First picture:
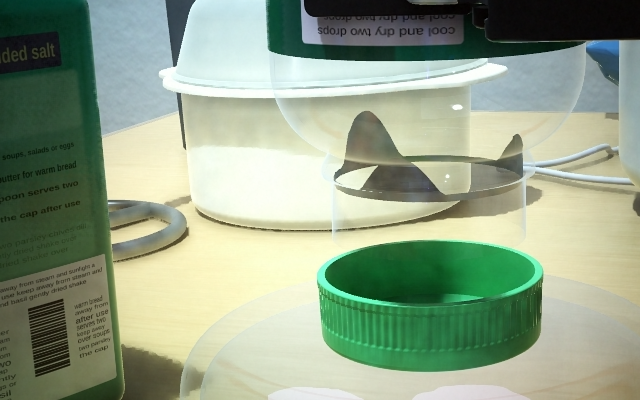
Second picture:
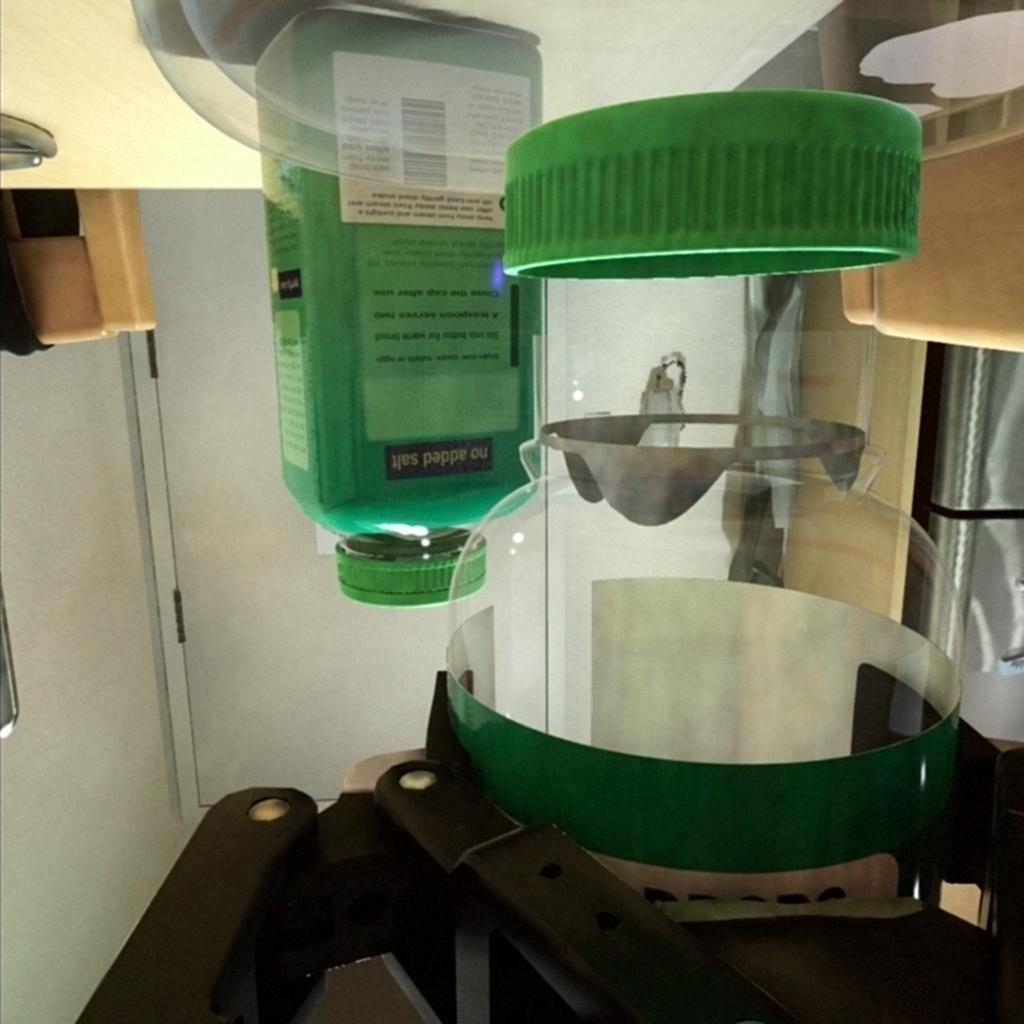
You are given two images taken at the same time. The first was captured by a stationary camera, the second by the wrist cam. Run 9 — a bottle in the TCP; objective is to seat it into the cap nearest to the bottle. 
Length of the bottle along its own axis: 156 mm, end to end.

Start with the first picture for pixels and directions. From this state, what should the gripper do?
It's lined up and straight, so slide it straight in.
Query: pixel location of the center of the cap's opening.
(428, 271)
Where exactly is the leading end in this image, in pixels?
(428, 234)
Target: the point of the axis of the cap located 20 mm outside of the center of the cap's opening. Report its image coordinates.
(426, 197)
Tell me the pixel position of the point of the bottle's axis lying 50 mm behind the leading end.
(425, 43)
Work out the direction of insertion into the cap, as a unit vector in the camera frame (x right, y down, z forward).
[0.05, 0.97, 0.22]
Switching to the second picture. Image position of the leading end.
(698, 332)
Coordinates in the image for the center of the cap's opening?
(700, 264)
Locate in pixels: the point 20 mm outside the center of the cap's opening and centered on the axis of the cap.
(695, 397)
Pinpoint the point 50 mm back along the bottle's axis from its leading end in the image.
(689, 642)
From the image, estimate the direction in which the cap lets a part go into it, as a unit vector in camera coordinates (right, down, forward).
[-0.01, -0.98, -0.22]
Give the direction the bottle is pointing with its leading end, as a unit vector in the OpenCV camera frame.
[-0.02, -0.98, -0.20]
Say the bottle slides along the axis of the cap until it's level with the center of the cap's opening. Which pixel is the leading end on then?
(700, 264)
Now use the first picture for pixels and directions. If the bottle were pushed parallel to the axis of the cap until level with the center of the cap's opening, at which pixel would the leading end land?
(429, 271)
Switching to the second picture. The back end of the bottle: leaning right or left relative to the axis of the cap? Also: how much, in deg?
right, 0.5°
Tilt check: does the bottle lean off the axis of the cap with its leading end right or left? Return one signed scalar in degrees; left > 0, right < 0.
+0.5
